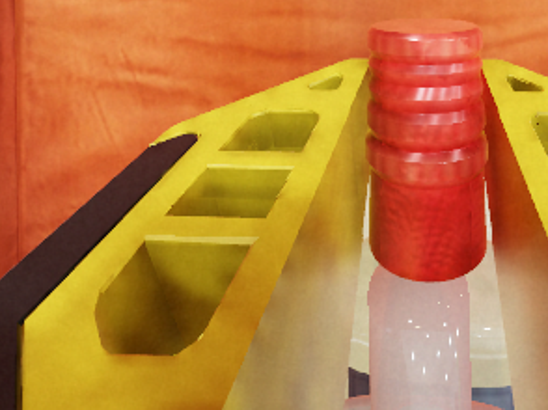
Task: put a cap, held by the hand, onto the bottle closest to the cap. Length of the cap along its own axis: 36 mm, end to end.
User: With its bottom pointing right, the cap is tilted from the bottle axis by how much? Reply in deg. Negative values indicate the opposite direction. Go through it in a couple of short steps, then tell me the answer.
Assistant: Bottom at (427, 242)
30 mm back along its center line: (424, 60)
If it were straight, that would be at (423, 72)
The difference has a component of 2.4 px right
At about 5.4 px/mm, that's 2.4 / 5.4 = 0.4 mm
Its top leans asin(0.4 / 30) = 1° that way, so its bottom points left
Final answer: -1
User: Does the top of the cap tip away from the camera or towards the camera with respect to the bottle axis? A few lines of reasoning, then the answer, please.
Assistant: Bottom at (427, 242)
30 mm back along its center line: (424, 60)
If it were straight, that would be at (423, 72)
The difference has a component of 14.8 px away from the camera
At about 2.45 px/mm, that's 14.8 / 2.45 = 6.0 mm
Its top leans asin(6.0 / 30) = 12° that way, so its bottom points towards the camera
Final answer: Away
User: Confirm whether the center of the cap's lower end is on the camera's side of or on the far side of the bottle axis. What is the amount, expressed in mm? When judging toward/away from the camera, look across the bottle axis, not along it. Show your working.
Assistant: Bottom at (427, 242), bottle at (418, 289)
Gap along the axis ≈ 10.9 mm
Pushed straight on, it lands at (429, 303)
Its miss has a component of 15.0 px towards the camera
Scale that way ≈ 5.58 px/mm
Offset = 15.0 / 5.58 = 2.7 mm
Final answer: Camera's side, 2.7 mm
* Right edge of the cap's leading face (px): (486, 242)
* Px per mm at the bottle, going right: 5.5
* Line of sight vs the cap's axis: 61 degrees
